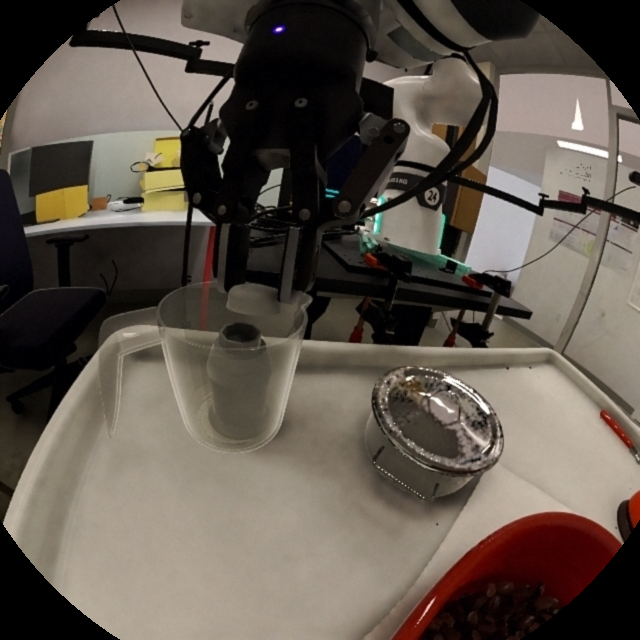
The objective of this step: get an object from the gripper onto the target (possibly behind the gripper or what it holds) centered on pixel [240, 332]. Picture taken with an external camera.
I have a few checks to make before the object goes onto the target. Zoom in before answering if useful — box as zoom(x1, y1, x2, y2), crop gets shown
zoom(200, 270, 300, 370)
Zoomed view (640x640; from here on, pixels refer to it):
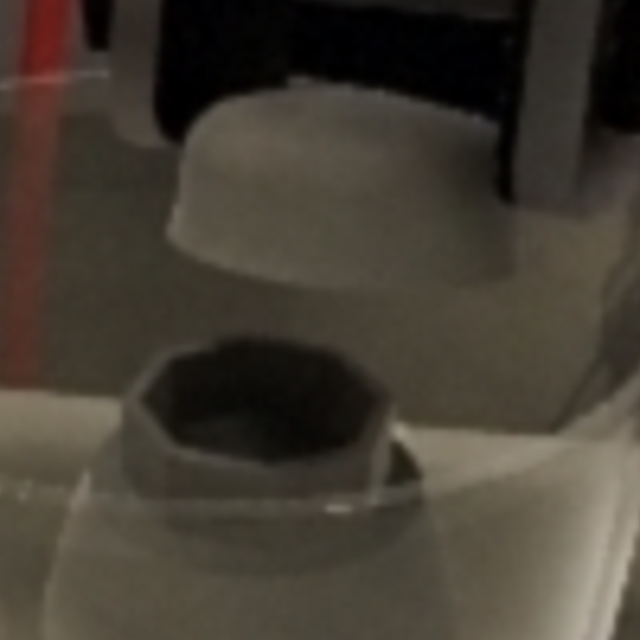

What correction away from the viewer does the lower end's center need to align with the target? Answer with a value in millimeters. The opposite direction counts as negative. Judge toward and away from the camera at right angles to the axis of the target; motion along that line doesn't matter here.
-1.6
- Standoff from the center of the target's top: 14.7 mm

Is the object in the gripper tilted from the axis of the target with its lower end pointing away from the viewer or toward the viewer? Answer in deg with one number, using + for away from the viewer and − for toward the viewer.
-11
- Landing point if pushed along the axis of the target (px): (334, 394)
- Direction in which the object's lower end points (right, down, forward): [-0.15, 0.95, 0.26]
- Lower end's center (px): (346, 241)
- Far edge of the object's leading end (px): (344, 201)
